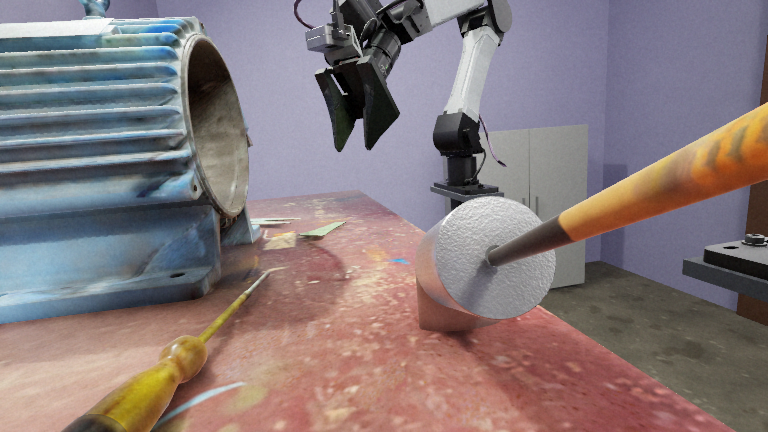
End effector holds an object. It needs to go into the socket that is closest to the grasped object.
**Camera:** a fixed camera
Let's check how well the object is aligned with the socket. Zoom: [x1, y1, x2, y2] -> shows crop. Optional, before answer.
[450, 220, 550, 320]
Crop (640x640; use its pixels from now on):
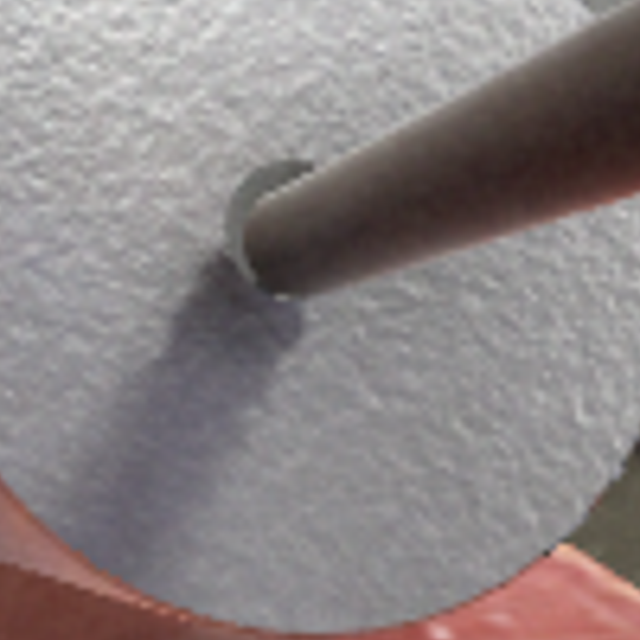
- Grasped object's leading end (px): (284, 250)
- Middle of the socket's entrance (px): (294, 229)
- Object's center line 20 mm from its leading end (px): (432, 186)
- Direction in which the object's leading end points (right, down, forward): [-0.10, 0.28, 0.95]
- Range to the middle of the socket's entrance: 14.9 cm
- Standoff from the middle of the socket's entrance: 1.2 mm
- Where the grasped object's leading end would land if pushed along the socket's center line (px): (277, 251)

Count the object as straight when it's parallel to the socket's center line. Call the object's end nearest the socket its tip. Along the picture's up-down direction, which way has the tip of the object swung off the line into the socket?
Downward

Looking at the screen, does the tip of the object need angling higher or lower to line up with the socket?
Higher

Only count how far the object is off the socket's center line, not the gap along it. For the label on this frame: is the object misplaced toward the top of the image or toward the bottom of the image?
Bottom

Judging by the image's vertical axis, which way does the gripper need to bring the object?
Up

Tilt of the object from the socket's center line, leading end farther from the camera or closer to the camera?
Closer

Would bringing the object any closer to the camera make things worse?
Yes

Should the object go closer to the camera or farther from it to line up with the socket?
Farther
